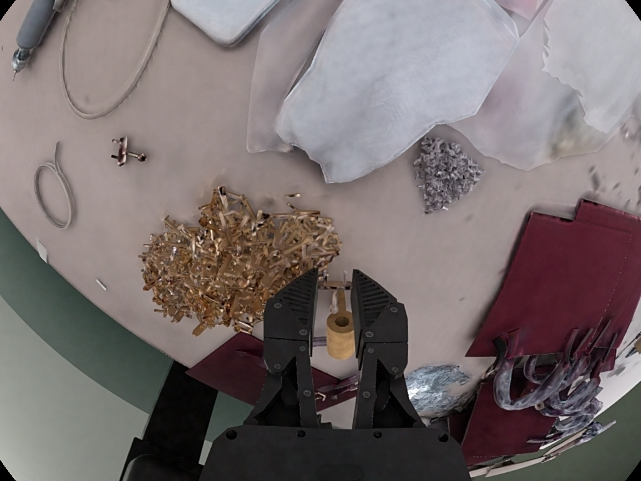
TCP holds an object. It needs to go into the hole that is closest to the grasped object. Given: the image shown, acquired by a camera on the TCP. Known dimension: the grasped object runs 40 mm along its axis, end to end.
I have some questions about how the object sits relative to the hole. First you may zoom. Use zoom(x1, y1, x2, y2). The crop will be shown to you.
zoom(280, 250, 380, 350)
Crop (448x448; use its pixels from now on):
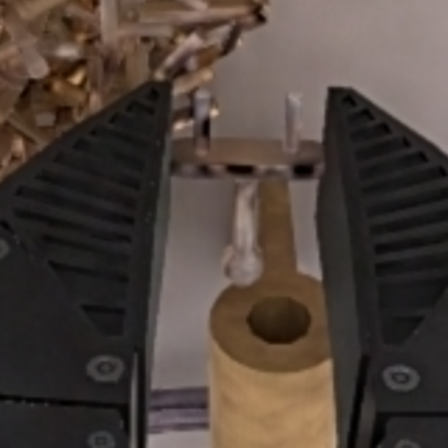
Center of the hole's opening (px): [279, 319]
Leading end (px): [242, 279]
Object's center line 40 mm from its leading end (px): [248, 93]
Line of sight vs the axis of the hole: 41°
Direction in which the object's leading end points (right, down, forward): [0.00, 0.90, 0.43]
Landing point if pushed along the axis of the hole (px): [242, 287]
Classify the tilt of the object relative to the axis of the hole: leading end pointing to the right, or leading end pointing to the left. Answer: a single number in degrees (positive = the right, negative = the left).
-1
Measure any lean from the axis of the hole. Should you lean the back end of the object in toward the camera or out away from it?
toward
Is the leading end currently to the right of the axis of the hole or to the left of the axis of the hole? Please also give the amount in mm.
Left, 6.9 mm
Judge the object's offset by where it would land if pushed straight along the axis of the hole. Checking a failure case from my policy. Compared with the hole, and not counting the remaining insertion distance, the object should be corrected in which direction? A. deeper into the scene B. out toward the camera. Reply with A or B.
B
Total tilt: 6°
